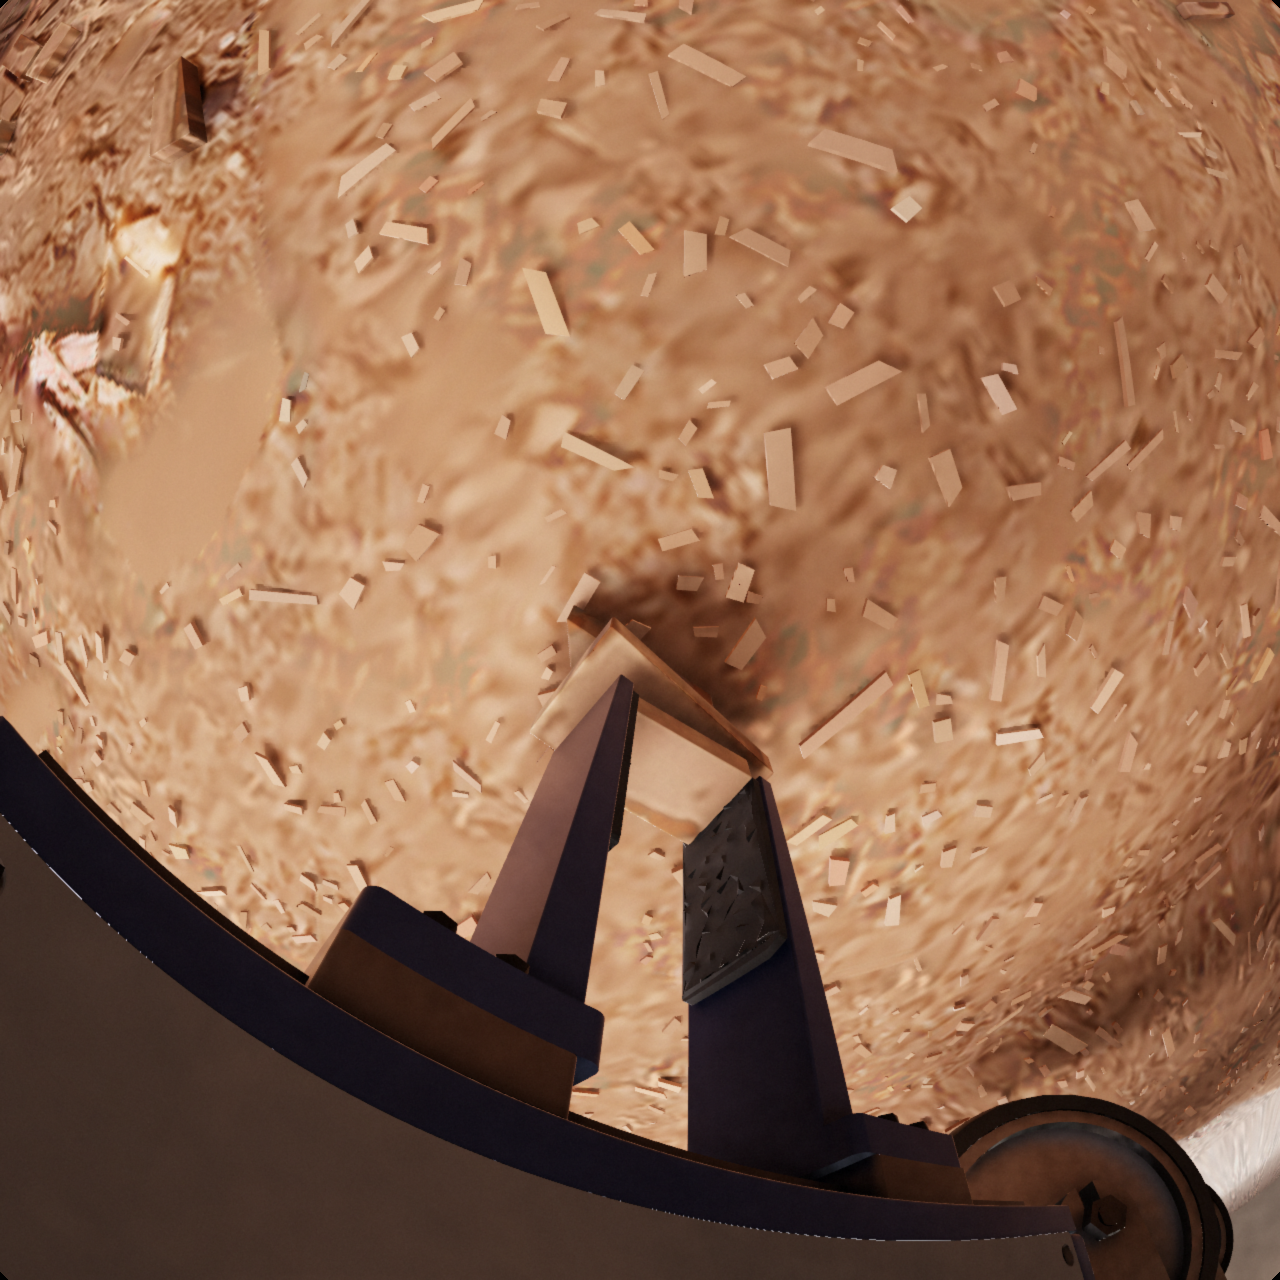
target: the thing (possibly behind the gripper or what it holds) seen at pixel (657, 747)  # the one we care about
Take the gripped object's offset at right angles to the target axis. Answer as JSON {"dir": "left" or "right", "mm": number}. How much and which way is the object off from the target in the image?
{"dir": "right", "mm": 1.1}
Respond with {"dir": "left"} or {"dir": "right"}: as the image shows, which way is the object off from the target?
{"dir": "right"}
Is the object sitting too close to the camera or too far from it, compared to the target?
Too far
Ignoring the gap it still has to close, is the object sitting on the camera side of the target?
No
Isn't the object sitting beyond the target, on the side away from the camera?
Yes
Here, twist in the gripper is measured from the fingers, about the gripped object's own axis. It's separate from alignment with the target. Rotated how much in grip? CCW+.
+4°
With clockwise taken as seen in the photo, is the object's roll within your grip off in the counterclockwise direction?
Yes
